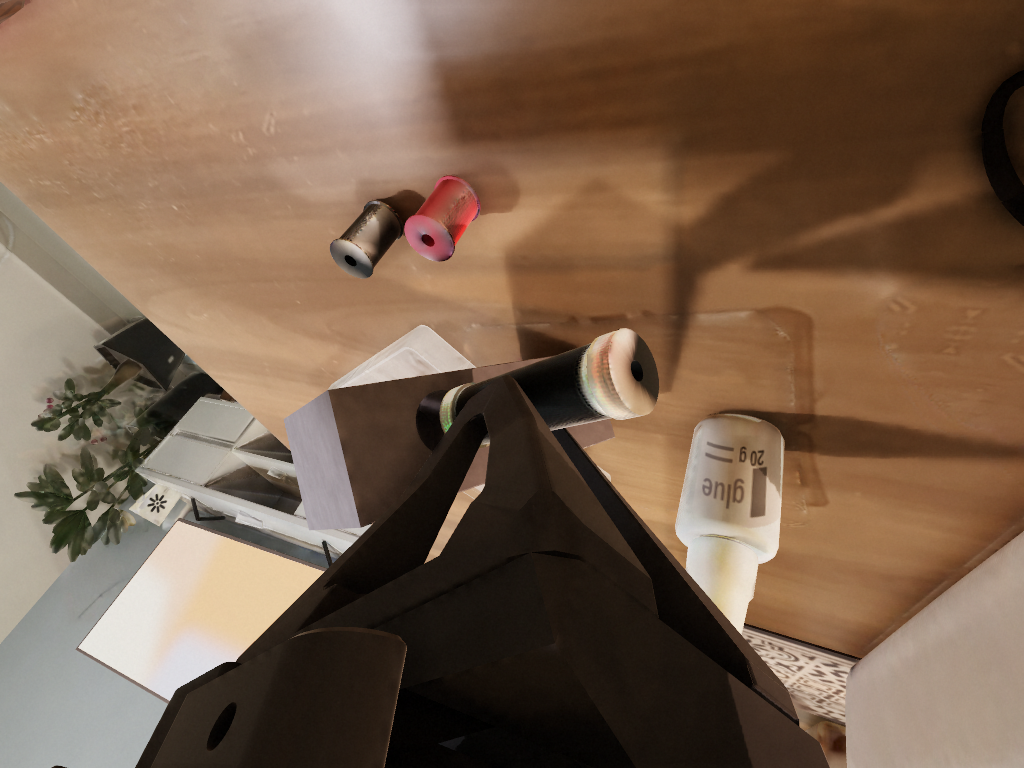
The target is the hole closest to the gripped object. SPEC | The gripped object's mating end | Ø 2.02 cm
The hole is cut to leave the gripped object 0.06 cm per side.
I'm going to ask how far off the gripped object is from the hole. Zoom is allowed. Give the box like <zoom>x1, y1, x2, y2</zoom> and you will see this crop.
<zoom>380, 270, 720, 610</zoom>
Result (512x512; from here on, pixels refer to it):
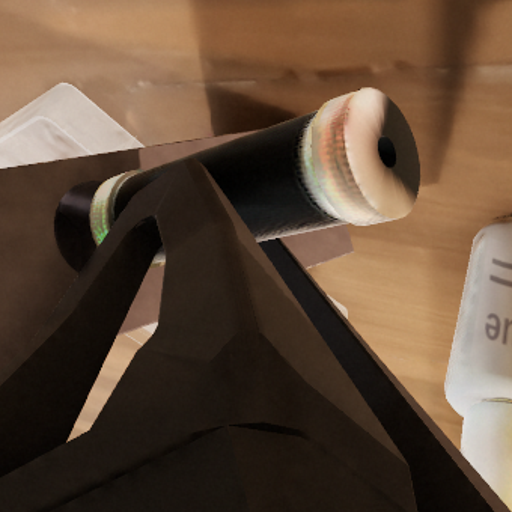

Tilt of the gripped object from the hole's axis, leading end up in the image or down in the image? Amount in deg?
Up, 2°

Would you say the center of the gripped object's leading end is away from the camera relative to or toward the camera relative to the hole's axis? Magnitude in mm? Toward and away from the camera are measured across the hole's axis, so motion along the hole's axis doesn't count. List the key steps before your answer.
Leading end at [127, 223], hole at [99, 230]
Gap along the axis ≈ 5.6 mm
Pushed straight in, it lands at [112, 228]
Its miss has a component of 13.1 px away from the camera
Scale that way ≈ 3.97 px/mm
Offset = 13.1 / 3.97 = 3.3 mm
Answer: Away, 3.3 mm

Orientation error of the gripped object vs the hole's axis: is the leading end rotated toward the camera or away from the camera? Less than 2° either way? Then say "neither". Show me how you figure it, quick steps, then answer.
If it were straight, the gripped object would be seen about 35° from end-on
It's seen about 41° from end-on
Its rear end leans 41 - 35 = 6° away from the camera, so its leading end points toward the camera
Answer: Toward

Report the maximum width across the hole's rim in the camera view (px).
101 px

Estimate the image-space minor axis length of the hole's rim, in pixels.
86 px

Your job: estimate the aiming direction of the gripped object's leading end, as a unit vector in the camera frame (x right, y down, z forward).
[-0.70, 0.22, 0.68]

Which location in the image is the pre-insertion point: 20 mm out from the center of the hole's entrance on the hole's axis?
[154, 211]

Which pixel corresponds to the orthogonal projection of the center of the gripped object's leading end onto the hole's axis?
[114, 225]
